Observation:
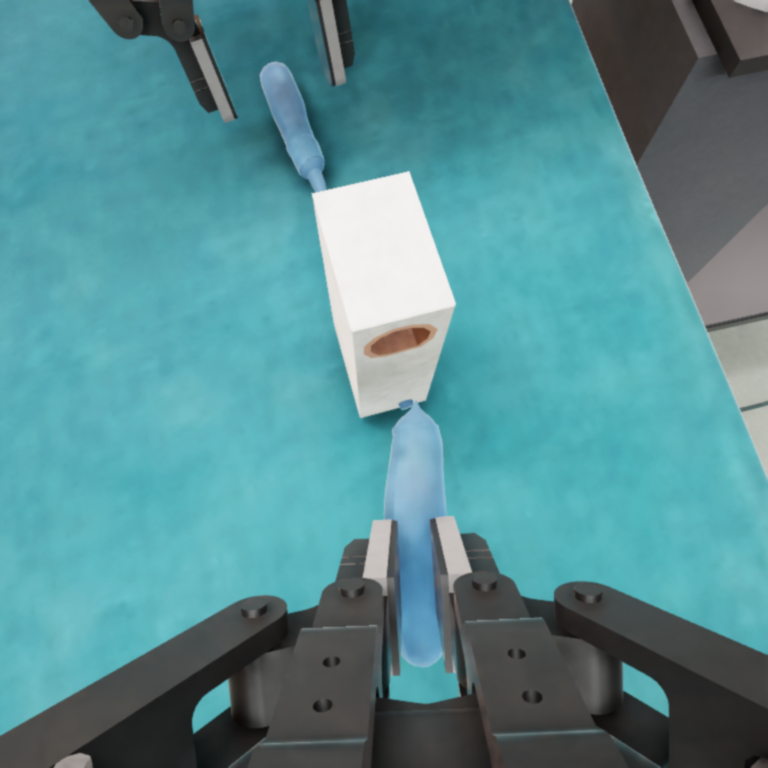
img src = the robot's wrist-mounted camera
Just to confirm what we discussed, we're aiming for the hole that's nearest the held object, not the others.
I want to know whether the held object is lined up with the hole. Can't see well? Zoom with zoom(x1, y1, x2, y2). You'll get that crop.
zoom(190, 250, 630, 690)
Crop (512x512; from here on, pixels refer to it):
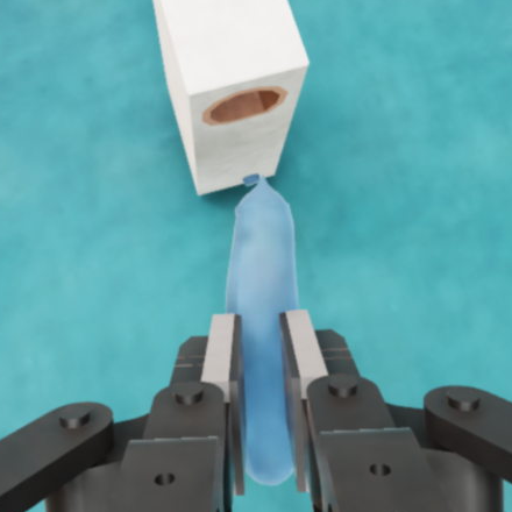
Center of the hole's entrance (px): x=244, y=106
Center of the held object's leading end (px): x=262, y=173
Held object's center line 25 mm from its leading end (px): x=261, y=274
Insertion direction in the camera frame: [-0.27, -0.92, 0.29]
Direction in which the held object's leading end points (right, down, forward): [0.03, -0.96, 0.26]
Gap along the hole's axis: 15.8 mm
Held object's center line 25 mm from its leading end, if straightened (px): x=293, y=270
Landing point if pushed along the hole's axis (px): x=245, y=116
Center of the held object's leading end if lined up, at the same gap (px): x=263, y=165
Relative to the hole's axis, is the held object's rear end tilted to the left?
Yes
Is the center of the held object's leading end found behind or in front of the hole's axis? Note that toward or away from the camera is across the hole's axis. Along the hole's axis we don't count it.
Behind
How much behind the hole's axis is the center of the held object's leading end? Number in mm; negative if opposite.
7.1
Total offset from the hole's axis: 7.2 mm
